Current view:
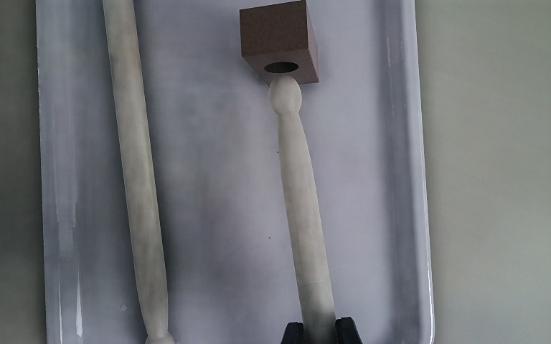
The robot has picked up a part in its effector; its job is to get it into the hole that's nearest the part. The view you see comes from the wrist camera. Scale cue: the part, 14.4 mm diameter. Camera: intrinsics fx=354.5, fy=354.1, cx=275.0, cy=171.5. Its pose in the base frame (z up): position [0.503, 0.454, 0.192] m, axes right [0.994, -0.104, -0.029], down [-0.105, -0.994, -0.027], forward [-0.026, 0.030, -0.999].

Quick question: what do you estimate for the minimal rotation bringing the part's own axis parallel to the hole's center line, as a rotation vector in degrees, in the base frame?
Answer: [1, 0, -6]

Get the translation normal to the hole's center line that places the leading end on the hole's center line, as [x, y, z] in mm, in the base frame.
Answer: [0.0, 0.0, -2.3]

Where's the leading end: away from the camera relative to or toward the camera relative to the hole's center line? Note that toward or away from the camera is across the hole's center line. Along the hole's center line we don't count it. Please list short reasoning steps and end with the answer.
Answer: Leading end at (281, 75), hole at (281, 67)
Gap along the axis ≈ 4.0 mm
Pushed straight in, it lands at (281, 66)
Its miss has a component of 1.7 px toward the camera
Scale that way ≈ 0.73 px/mm
Offset = 1.7 / 0.73 = 2.3 mm
=> toward

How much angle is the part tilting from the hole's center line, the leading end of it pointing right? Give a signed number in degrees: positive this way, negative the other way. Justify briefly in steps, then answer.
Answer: Leading end at (281, 75)
50 mm back along its center line: (299, 187)
If it were straight, that would be at (287, 189)
The difference has a component of 11.4 px right
At about 2.31 px/mm, that's 11.4 / 2.31 = 4.9 mm
Its back end leans asin(4.9 / 50) = 6° that way, so its leading end points left
=> -6

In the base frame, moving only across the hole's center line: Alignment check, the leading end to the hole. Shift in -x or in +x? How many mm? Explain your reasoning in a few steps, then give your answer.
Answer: Move right ≈ 0.0 mm, along [1.00, -0.05, 0.00]
Move away from the camera ≈ 2.3 mm, along [0.00, 0.00, -1.00]
x: 0.0 × 1.0 + 2.3 × 0.0 = 0.0 mm
=> 0.0 mm

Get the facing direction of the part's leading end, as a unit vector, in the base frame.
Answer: [-0.05, 1.00, -0.02]

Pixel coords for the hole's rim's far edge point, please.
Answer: (281, 73)

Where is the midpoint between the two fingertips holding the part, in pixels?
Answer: (322, 341)

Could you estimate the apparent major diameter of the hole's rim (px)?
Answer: 35 px

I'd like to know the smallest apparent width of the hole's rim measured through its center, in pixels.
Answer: 11 px

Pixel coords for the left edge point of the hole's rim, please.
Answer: (264, 68)

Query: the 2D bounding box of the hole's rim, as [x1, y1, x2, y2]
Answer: [264, 61, 298, 73]

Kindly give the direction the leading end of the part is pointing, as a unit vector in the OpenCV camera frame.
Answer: [-0.15, -0.99, 0.05]

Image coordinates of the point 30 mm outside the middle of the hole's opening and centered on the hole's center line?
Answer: (284, 134)

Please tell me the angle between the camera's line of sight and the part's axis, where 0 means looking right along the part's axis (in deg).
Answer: 72°

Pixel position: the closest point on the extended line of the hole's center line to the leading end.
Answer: (281, 76)
